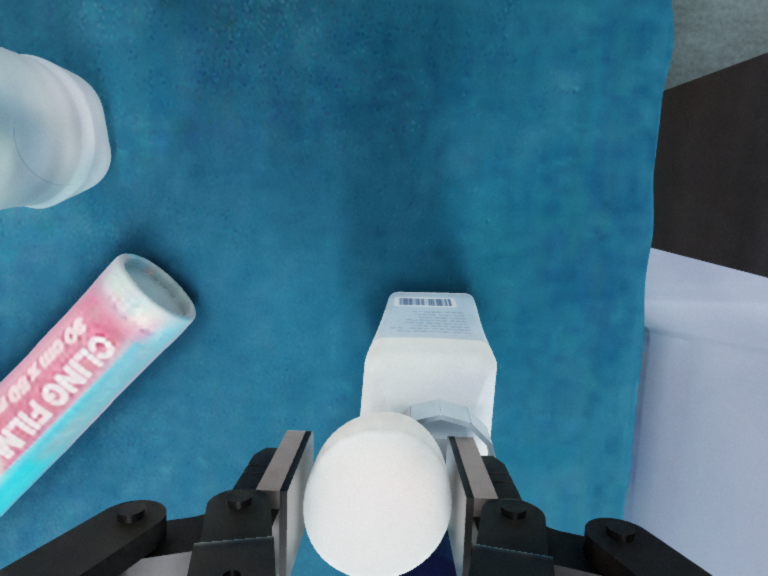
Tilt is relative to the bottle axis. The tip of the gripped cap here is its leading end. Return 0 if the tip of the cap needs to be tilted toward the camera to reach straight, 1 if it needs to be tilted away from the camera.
0

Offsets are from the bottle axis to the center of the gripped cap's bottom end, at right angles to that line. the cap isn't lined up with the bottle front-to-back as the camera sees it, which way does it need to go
back, away from the camera

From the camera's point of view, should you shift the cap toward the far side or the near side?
The far side

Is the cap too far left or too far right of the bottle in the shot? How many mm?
Left, 15.7 mm
